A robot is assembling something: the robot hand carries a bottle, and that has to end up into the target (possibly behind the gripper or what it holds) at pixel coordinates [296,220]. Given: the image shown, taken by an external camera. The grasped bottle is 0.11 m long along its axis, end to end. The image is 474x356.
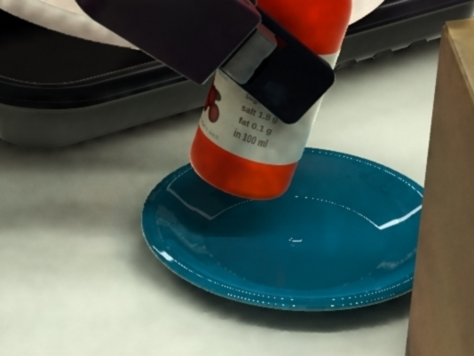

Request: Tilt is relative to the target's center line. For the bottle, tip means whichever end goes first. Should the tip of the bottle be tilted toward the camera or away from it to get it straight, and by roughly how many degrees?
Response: Away from the camera, 5.3°

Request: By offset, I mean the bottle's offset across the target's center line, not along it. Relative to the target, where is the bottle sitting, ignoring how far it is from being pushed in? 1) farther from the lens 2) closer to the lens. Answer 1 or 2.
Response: 1

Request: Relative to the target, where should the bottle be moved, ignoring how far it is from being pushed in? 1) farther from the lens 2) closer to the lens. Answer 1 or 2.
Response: 2

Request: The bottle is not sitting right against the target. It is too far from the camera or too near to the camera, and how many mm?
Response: Too far from the camera, by 11 mm.

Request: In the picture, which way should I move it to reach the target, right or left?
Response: right

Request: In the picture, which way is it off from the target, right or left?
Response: left

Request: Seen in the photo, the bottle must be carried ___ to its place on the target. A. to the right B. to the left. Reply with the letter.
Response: A

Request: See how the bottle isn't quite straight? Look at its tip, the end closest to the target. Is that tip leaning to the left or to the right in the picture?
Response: Left

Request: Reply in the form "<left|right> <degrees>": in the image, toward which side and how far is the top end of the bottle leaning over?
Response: right 14.5
